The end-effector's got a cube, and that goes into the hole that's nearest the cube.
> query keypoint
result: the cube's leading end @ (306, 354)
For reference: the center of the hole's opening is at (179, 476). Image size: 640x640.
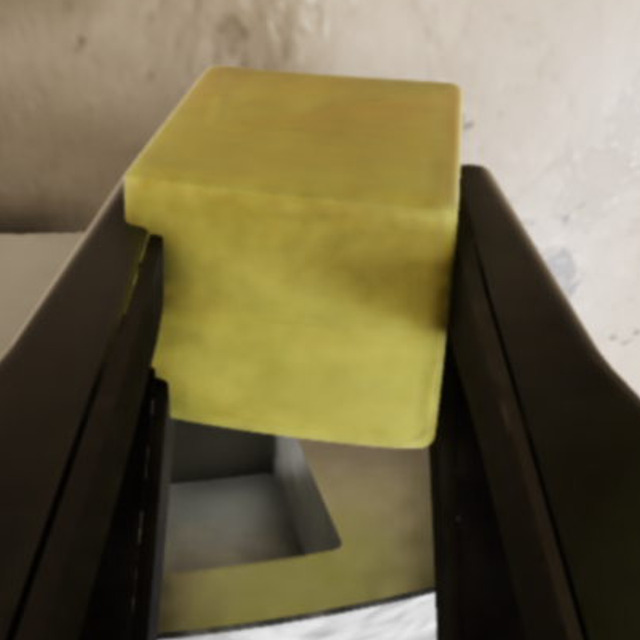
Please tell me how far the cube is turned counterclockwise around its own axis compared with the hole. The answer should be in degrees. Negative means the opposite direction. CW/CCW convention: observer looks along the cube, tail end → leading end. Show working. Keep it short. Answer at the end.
Across its leading end, its midline runs from (177, 336) to (441, 366)
Matched to the hole, that would run from (173, 370) to (432, 332)
So it's rolled about 25° clockwise
Answer: -25

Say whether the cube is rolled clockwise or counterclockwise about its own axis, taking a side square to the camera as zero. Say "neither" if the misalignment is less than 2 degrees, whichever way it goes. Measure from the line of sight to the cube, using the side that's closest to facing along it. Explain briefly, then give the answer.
Across its leading end, its midline runs from (177, 336) to (441, 366)
Square to the camera, that would run from (173, 347) to (440, 354)
So it's rolled about 9° clockwise
Answer: Clockwise

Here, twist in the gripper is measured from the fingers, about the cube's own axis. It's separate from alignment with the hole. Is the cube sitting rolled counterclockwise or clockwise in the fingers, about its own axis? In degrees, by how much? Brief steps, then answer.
Across its leading end, its midline runs from (177, 336) to (441, 366)
Square in the fingers, that would run from (173, 348) to (440, 352)
So it's rolled about 10° clockwise
Answer: 10 degrees clockwise

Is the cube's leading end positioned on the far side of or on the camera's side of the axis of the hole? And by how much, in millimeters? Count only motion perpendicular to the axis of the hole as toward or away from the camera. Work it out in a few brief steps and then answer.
Leading end at (306, 354), hole at (179, 476)
Gap along the axis ≈ 20.5 mm
Pushed straight in, it lands at (300, 474)
Its miss has a component of 4.5 px away from the camera
Scale that way ≈ 5.44 px/mm
Offset = 4.5 / 5.44 = 0.8 mm
Answer: 0.8 mm to the far side
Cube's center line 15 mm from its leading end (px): (309, 247)
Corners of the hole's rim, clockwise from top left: (43, 405), (276, 386), (344, 548), (57, 580)
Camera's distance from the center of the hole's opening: 12.7 cm
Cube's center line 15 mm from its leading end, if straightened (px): (311, 247)
